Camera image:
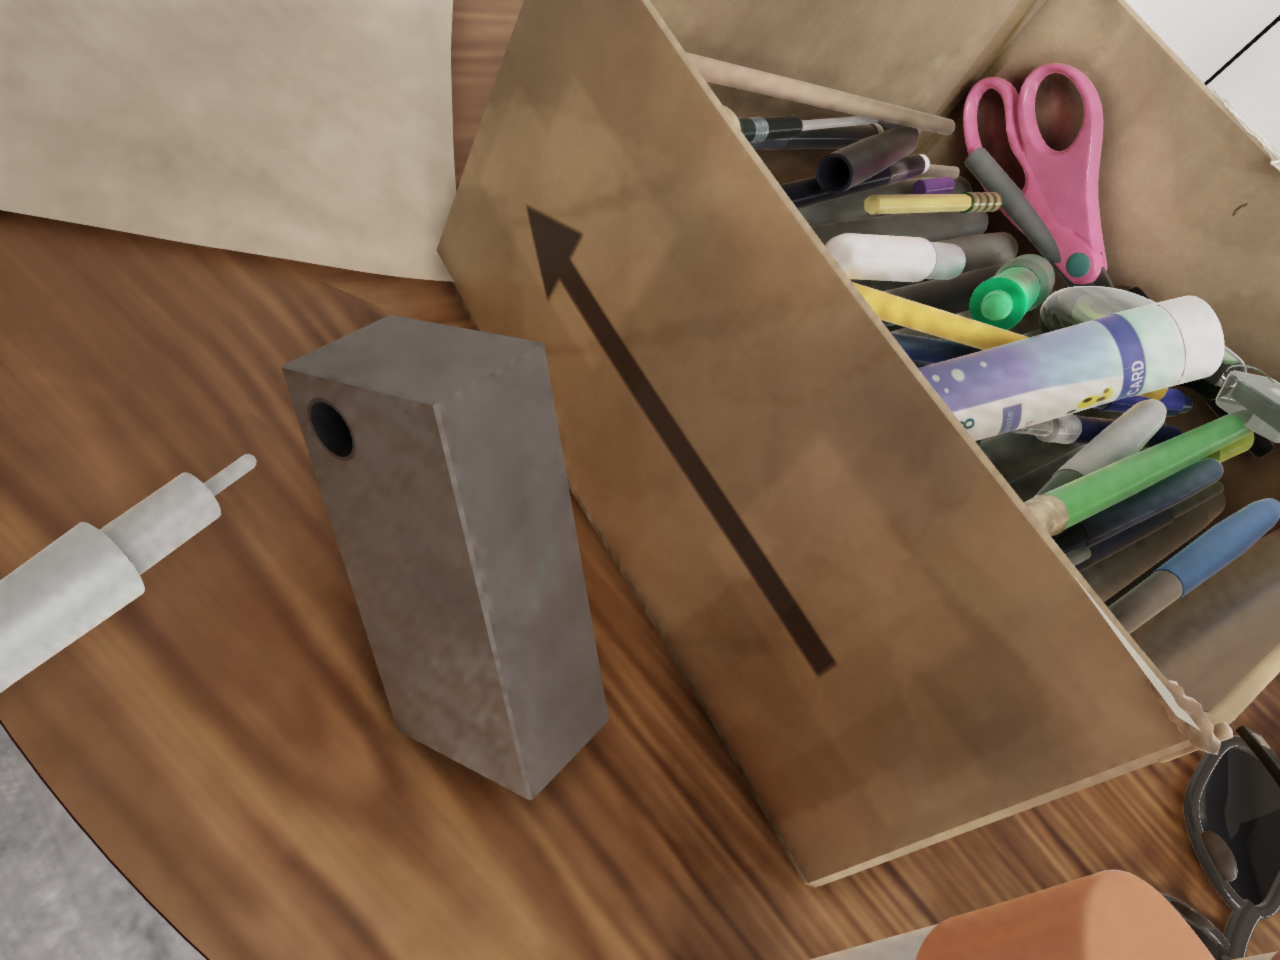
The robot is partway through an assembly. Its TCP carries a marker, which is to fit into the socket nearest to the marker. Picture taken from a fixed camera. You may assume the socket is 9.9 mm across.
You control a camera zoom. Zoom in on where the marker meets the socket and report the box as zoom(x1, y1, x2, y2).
zoom(60, 270, 420, 630)
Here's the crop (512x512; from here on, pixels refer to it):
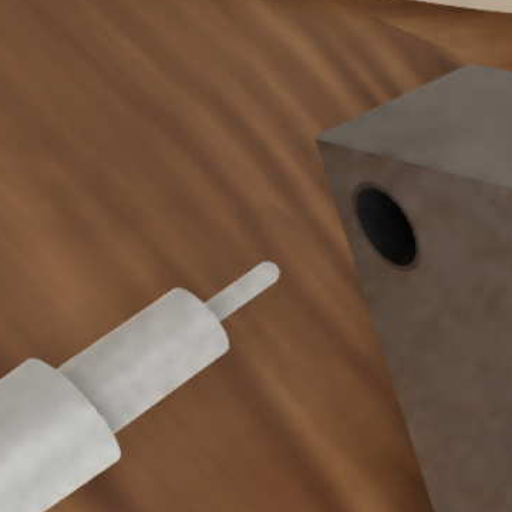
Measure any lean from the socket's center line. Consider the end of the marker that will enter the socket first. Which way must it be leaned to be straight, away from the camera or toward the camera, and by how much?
Away from the camera, 3°
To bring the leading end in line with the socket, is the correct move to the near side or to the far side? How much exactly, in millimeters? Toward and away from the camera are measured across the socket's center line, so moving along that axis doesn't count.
near side, 3 mm
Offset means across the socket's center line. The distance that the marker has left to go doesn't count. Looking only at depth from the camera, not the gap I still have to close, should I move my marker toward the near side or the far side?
Toward the near side.
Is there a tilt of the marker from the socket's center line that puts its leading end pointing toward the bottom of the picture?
no
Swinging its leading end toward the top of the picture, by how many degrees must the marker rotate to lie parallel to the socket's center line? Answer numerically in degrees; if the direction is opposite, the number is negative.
-7
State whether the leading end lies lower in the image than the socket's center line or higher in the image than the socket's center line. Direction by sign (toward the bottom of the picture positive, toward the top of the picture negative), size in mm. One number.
-2
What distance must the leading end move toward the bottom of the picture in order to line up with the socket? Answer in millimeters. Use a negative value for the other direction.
2
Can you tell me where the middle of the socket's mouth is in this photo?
(386, 227)
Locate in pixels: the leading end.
(276, 266)
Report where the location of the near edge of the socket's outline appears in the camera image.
(405, 216)
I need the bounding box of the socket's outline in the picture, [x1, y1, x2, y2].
[356, 187, 416, 265]
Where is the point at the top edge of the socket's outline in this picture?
(362, 188)
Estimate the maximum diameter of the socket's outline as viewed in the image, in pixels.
88 px
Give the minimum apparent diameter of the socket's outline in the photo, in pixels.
43 px
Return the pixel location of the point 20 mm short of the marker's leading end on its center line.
(119, 377)
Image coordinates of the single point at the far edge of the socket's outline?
(367, 237)
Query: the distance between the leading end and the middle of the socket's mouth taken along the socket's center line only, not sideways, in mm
12 mm
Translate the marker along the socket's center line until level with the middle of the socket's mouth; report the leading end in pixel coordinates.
(365, 219)
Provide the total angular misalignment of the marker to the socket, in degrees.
7°
